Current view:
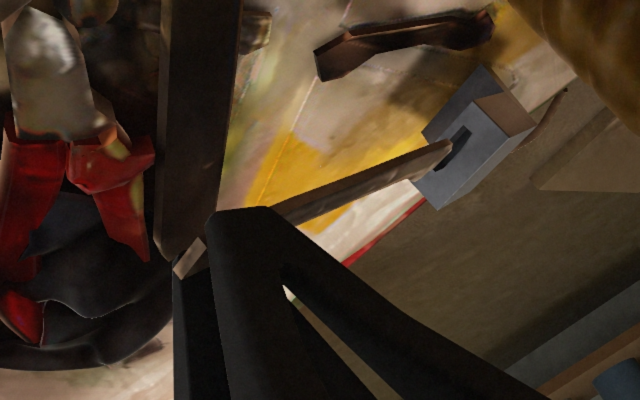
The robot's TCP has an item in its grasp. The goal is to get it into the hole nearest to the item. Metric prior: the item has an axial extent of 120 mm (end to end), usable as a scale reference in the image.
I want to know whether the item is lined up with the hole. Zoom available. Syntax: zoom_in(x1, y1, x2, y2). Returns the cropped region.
zoom_in(350, 60, 530, 240)
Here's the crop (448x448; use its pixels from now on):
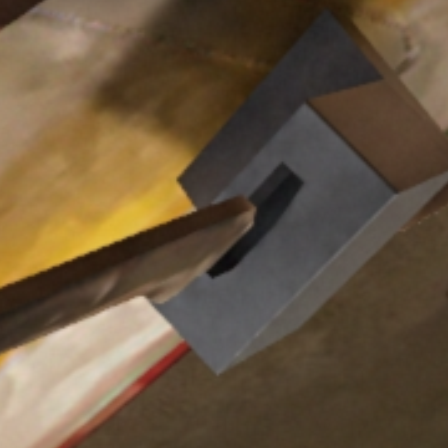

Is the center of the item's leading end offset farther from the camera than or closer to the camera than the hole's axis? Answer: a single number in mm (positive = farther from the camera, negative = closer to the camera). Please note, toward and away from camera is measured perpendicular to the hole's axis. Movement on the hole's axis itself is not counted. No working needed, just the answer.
-2.8

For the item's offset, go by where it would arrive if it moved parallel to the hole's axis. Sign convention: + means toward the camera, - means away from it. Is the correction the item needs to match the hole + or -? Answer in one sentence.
The correction is -.

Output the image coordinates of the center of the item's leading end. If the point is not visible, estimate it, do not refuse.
(229, 237)

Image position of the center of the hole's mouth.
(249, 224)

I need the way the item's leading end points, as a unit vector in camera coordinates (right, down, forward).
[0.53, -0.22, 0.82]

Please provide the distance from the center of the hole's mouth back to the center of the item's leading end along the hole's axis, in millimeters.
14.2 mm

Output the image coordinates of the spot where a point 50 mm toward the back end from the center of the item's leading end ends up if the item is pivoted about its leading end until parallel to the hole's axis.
(46, 312)

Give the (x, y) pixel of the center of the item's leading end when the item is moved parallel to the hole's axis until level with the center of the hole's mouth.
(269, 220)
